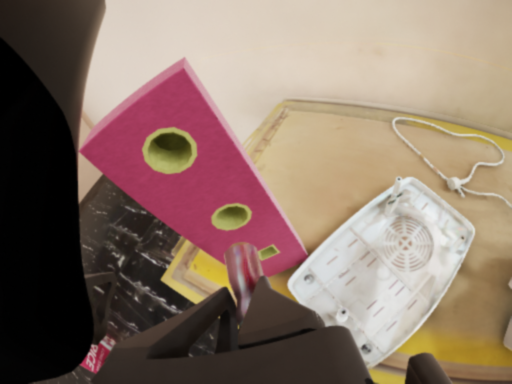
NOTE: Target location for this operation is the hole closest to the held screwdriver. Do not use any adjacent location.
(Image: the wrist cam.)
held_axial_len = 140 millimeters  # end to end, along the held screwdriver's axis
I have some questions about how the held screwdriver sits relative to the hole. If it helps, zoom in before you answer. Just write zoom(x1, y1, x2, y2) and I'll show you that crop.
zoom(120, 130, 280, 290)
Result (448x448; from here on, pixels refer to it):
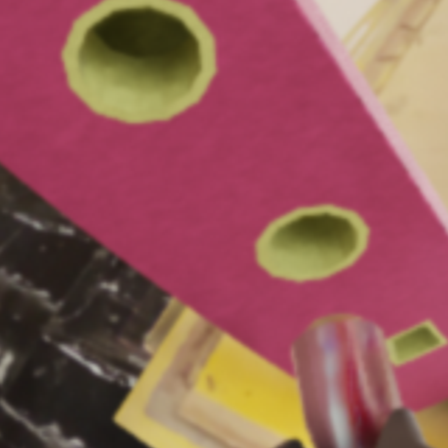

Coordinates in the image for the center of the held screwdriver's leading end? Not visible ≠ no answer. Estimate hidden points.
(333, 326)

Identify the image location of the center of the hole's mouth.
(312, 245)

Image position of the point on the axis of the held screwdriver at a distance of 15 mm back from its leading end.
(346, 387)

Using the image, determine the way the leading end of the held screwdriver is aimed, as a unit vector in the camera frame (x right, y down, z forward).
[-0.22, -0.75, 0.62]

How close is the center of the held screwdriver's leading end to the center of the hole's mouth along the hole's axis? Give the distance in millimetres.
35.5 mm

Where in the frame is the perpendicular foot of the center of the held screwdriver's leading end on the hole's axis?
(340, 355)

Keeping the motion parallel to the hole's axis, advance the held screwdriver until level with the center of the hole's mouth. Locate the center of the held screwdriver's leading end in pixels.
(305, 212)

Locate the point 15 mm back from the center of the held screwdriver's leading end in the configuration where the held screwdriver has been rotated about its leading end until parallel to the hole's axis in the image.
(348, 384)

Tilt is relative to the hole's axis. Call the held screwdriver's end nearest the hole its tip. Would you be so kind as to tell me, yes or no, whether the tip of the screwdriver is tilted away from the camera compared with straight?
No

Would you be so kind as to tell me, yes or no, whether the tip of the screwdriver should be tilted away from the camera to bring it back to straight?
Yes

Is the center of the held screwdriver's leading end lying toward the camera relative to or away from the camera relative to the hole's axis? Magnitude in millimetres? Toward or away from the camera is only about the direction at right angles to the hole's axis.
14.0 mm toward

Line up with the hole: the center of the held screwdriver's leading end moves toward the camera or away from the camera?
away
